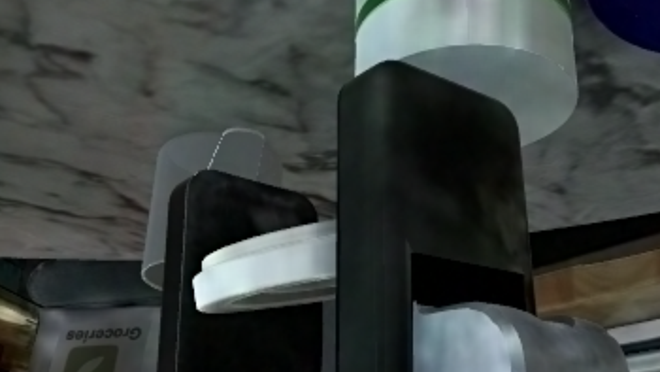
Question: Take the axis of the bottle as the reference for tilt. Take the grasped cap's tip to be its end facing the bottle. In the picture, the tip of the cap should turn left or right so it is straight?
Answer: right
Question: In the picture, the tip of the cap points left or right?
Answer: left
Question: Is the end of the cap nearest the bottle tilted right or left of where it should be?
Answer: left
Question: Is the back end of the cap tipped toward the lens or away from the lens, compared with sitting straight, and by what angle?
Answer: Away from the lens, 14°
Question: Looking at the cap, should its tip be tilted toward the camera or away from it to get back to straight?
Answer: away
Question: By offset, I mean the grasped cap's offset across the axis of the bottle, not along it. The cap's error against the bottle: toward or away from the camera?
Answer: Toward
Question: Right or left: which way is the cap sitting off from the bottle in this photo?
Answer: left
